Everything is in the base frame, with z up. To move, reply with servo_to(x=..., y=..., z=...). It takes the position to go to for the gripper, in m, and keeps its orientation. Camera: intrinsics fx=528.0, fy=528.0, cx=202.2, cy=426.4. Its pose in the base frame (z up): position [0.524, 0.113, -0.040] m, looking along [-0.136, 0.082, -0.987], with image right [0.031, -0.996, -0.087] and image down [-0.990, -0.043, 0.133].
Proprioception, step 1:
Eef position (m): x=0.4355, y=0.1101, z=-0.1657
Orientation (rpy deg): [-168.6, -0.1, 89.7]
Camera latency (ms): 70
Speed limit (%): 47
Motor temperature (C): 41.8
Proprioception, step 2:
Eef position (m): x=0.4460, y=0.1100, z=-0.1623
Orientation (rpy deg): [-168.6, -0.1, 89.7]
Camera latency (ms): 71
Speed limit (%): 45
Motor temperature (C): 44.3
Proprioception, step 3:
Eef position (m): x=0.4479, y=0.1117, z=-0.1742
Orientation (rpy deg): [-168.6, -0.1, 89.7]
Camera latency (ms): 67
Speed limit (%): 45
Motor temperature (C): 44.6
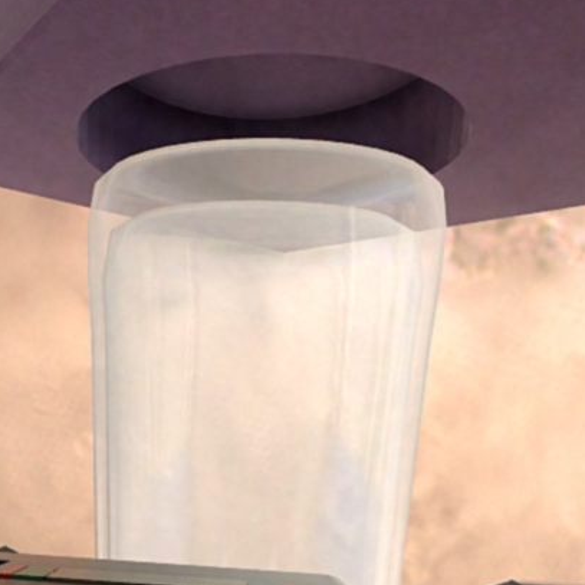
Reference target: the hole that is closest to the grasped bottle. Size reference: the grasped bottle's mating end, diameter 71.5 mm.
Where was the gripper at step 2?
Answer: x=0.4460, y=0.1100, z=-0.1623
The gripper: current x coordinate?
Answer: 0.4479 m
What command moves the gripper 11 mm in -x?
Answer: servo_to(x=0.4369, y=0.1117, z=-0.1742)
